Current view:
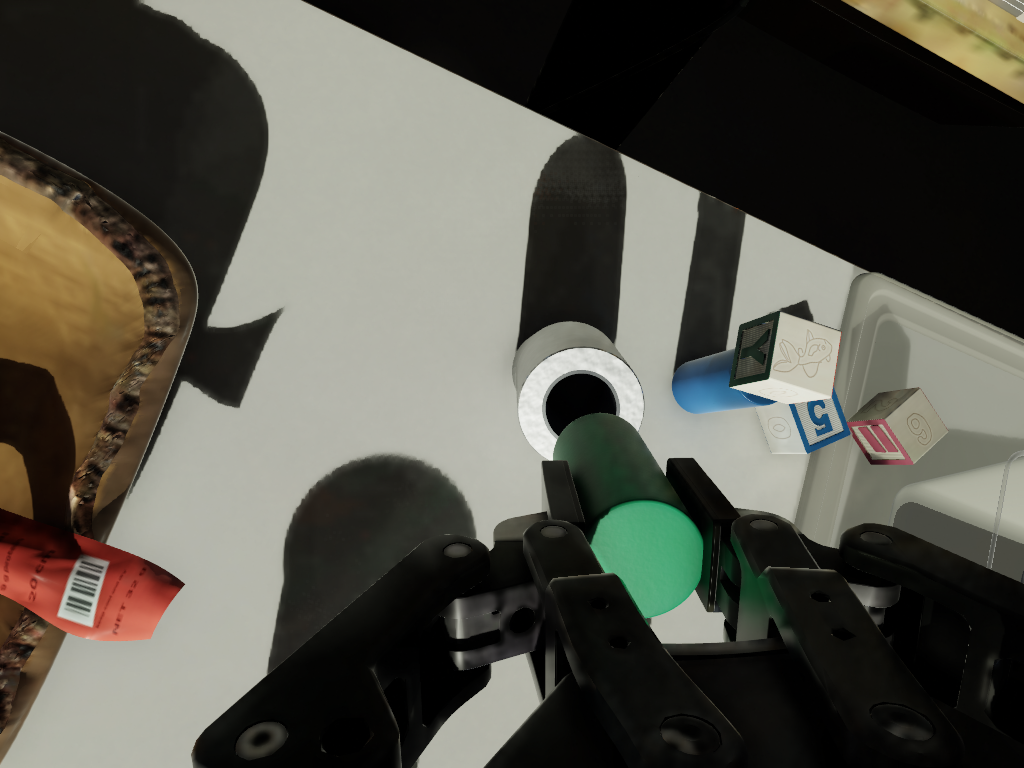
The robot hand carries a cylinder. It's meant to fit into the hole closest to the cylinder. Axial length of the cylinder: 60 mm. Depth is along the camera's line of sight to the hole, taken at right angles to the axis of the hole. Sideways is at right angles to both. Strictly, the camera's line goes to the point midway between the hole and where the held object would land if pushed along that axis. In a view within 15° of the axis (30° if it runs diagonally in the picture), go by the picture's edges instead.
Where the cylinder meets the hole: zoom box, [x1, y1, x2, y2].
[400, 270, 770, 640]
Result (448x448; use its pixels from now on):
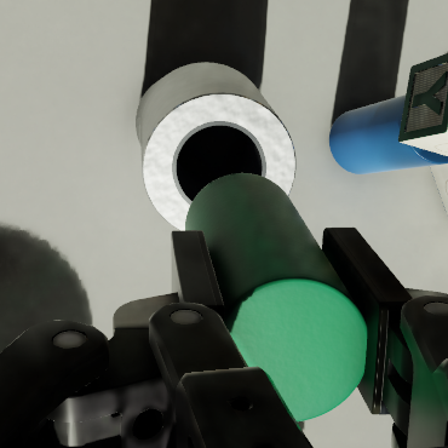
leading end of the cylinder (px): (240, 227)
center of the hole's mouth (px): (219, 168)
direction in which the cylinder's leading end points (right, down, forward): [-0.02, -0.25, 0.97]
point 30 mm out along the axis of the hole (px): (229, 198)
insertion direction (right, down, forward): [-0.01, -0.27, 0.96]
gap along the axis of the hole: 70 mm
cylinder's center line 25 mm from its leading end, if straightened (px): (255, 269)
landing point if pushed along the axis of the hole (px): (212, 149)

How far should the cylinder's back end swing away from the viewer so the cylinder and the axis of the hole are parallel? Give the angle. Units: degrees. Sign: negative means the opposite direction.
1

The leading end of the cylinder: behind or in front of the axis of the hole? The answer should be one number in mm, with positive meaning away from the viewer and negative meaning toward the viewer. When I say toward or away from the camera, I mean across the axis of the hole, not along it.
-7

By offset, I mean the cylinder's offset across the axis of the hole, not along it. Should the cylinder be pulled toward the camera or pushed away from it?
pushed

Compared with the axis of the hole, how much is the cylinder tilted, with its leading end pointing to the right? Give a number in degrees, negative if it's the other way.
-1
